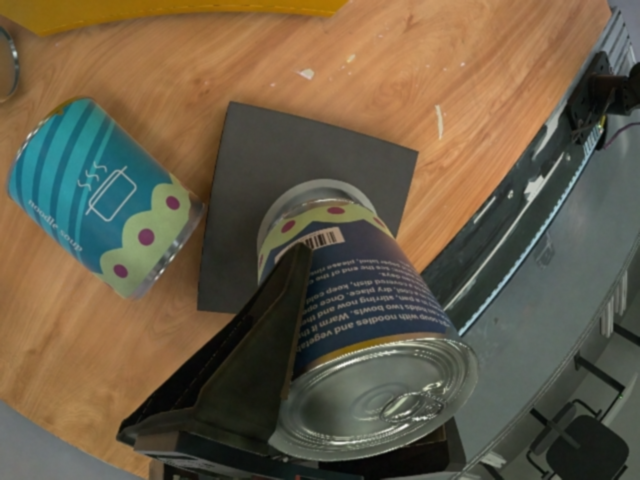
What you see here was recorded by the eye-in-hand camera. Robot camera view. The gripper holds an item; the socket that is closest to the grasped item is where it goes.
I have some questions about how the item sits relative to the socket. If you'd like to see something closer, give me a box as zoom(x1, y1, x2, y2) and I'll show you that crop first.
zoom(180, 140, 520, 480)
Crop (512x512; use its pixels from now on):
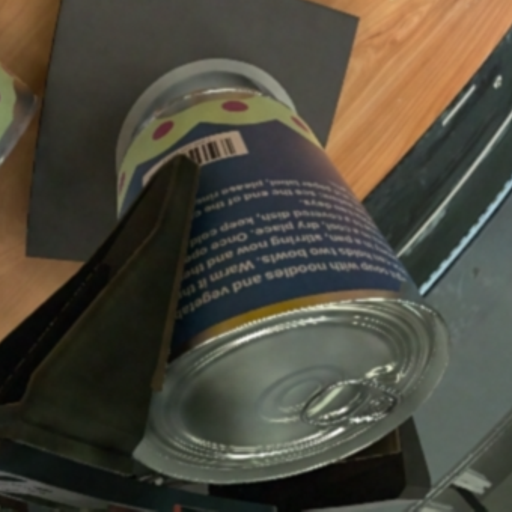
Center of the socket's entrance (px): (214, 157)
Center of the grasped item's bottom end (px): (220, 179)
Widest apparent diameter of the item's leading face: 199 px
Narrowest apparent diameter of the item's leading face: 165 px
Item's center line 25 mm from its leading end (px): (232, 214)
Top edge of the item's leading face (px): (225, 84)
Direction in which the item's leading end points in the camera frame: [-0.16, -0.49, 0.86]
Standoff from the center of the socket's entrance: 36.9 mm
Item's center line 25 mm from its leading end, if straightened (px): (242, 202)
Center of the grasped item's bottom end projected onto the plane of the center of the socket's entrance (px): (195, 152)
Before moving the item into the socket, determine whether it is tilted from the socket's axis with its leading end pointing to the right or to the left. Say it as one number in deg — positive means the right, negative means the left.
9
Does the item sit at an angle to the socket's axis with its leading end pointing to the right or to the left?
Right
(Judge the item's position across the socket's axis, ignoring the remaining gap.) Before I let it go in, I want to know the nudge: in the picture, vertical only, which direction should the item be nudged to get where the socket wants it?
Down
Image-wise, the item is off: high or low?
High
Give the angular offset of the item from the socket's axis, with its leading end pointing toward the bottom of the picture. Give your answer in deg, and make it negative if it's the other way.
-11
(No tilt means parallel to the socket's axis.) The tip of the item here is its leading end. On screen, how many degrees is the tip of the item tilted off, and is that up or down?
11°, up
